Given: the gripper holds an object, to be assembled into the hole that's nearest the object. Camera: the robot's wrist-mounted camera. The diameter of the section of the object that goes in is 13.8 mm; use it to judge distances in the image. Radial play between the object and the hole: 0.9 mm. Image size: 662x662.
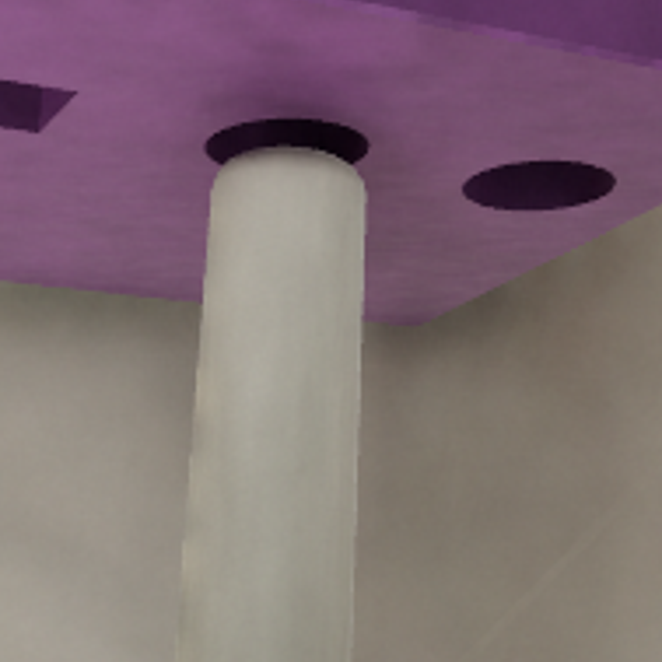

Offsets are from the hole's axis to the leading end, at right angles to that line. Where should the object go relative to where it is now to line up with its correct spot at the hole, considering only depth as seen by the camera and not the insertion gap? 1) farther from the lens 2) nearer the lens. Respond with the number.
1
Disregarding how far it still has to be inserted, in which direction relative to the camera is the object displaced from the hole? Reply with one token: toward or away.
toward
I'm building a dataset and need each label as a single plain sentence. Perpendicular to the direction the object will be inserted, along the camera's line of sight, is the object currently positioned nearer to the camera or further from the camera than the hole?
It is positioned nearer to the camera.
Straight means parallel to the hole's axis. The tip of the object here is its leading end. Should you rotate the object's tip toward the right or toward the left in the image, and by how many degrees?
Toward the left, 3°
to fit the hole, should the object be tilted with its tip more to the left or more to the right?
left
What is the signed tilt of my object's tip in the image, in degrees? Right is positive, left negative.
3°
